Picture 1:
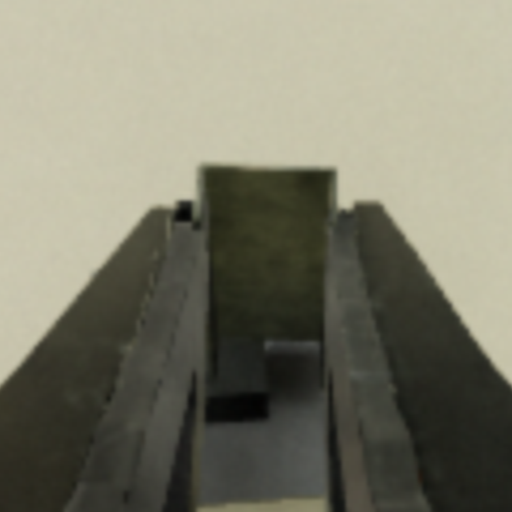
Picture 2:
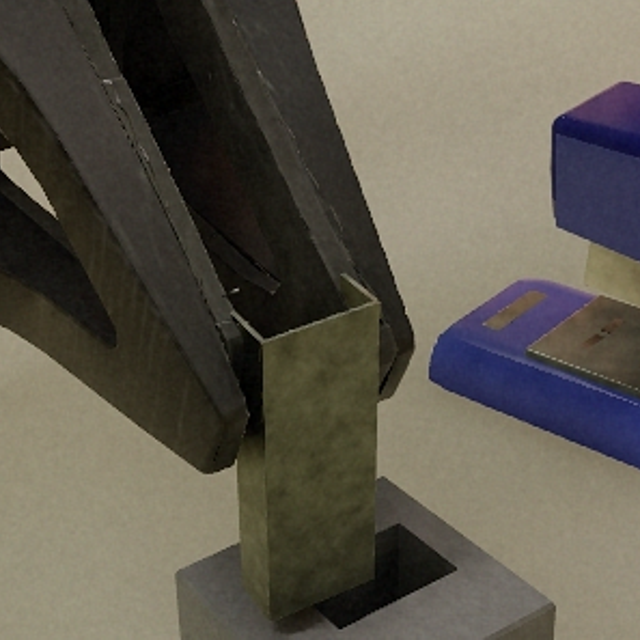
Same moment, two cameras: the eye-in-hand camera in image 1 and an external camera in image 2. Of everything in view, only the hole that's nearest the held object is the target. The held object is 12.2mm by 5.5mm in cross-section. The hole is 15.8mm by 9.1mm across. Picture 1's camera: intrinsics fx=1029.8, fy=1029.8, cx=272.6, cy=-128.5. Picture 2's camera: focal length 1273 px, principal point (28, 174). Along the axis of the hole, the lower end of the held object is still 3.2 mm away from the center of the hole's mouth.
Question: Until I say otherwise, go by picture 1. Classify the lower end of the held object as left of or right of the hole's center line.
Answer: Right

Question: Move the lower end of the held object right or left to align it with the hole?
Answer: Left

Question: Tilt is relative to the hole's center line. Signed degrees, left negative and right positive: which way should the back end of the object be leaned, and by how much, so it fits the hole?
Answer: -3°

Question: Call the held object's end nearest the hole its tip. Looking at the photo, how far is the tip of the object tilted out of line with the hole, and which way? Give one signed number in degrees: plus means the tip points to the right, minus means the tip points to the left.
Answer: -3°

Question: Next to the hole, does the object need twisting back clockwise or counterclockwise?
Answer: counterclockwise

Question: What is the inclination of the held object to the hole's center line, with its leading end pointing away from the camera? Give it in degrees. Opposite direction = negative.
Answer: -4

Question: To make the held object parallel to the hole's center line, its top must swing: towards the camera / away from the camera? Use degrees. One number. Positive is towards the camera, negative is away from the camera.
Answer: 4
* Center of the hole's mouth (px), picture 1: (194, 380)
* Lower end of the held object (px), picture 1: (268, 361)
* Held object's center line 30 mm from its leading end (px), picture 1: (266, 216)
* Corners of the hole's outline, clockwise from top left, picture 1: (124, 342), (264, 332), (268, 419), (120, 430)
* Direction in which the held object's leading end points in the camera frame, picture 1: [0.00, 0.74, 0.67]
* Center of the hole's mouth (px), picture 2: (370, 573)
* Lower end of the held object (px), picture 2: (308, 582)
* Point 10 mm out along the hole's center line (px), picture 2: (370, 496)
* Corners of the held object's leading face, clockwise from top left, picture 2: (242, 586), (343, 544), (375, 579), (270, 623)
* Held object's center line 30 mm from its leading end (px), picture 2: (305, 343)
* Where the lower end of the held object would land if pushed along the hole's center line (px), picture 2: (309, 606)
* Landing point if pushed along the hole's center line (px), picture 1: (270, 371)
